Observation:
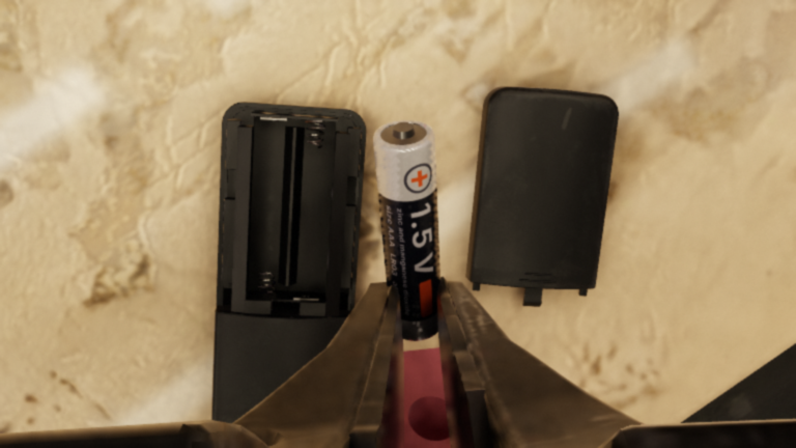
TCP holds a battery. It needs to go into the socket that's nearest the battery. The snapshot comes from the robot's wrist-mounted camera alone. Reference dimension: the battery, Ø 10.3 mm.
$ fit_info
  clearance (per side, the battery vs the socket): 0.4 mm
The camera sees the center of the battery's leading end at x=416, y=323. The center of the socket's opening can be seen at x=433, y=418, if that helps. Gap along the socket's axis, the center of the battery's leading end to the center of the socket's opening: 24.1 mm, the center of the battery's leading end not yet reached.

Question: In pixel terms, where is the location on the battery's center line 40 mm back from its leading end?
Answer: x=404, y=149
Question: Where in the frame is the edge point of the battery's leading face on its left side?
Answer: x=391, y=321
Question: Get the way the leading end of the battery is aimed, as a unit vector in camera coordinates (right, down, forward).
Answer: [0.06, 0.81, 0.58]
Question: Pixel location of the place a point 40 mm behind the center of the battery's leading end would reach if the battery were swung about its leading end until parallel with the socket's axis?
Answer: x=454, y=167
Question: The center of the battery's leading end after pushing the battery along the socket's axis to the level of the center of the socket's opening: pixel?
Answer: x=399, y=393
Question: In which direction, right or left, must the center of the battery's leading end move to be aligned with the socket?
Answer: Right
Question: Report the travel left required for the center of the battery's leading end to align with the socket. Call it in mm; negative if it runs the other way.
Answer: -8.4
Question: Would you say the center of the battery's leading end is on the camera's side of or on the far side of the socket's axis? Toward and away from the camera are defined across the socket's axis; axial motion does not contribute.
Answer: Far side
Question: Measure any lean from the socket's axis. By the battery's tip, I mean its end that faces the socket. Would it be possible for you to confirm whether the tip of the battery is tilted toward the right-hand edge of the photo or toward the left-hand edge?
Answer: It is tilted toward the right-hand edge.
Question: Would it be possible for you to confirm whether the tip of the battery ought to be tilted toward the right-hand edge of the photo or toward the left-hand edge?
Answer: It ought to be tilted toward the left-hand edge.
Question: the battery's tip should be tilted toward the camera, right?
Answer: no
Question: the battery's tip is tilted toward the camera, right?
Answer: yes
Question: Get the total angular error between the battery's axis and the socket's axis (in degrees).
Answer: 14°
